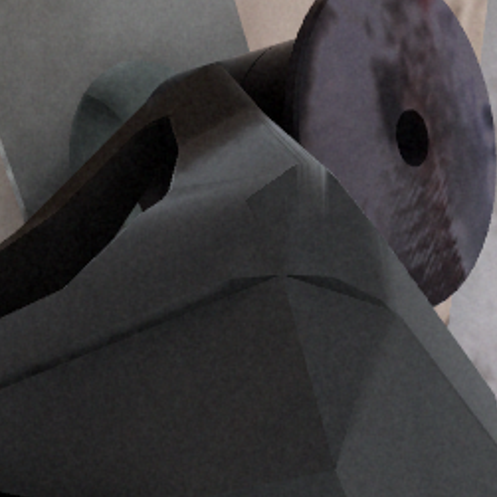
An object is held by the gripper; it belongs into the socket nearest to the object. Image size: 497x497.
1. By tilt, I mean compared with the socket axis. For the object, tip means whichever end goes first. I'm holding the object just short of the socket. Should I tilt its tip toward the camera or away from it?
Toward the camera.
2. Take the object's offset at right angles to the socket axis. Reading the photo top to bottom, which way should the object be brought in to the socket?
Toward the top
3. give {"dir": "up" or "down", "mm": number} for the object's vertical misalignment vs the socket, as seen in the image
{"dir": "down", "mm": 3}
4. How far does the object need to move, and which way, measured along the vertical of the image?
3 mm toward the top
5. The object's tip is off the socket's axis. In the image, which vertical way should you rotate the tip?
Down
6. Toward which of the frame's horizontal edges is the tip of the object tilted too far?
Toward the top edge
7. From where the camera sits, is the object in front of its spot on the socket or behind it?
behind
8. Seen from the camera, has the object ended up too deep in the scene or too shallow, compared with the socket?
Too deep
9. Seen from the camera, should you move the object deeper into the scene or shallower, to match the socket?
Shallower
